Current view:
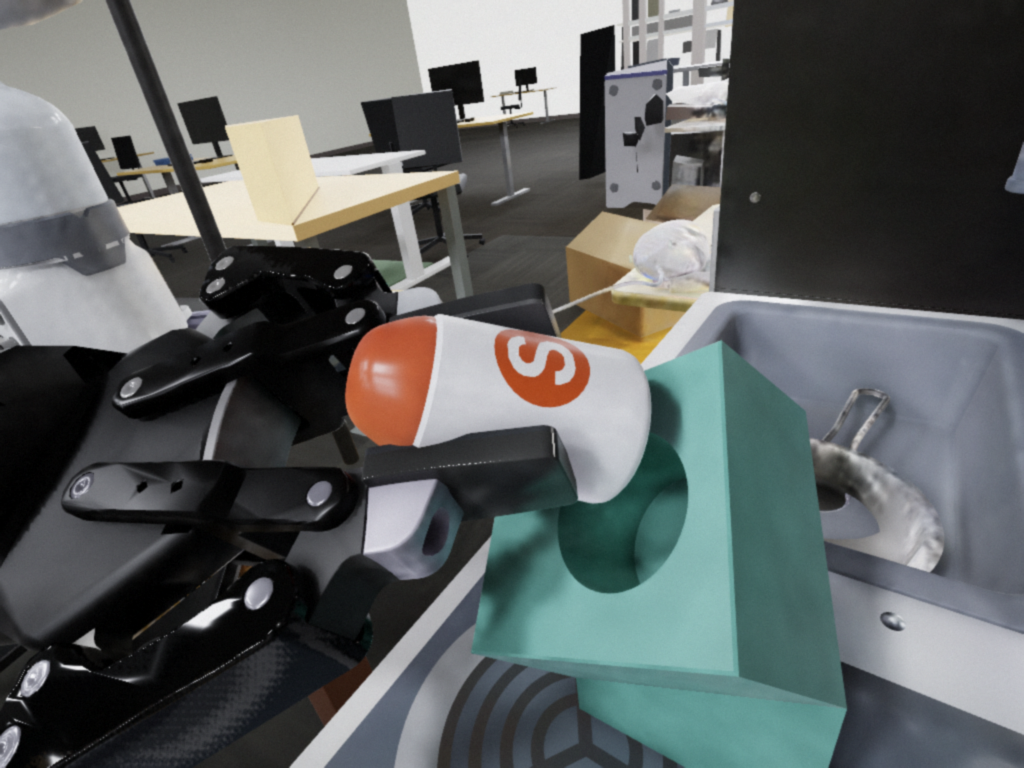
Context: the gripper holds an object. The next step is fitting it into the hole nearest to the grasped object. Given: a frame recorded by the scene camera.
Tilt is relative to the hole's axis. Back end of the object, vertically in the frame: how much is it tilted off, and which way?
15.8°, down
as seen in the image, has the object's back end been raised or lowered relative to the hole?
it's been lowered.
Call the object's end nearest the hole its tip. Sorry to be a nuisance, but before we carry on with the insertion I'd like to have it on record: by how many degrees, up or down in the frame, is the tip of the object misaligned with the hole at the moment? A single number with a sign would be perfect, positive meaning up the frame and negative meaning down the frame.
+15.8°
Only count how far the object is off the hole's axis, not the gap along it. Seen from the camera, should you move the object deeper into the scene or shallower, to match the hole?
Shallower
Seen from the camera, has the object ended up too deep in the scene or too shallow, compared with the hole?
Too deep
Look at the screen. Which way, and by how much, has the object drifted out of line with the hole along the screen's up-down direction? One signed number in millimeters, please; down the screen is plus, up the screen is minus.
-15.9 mm
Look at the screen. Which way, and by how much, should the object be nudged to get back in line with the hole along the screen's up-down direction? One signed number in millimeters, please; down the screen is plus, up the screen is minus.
+15.9 mm
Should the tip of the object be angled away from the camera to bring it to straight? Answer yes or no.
yes
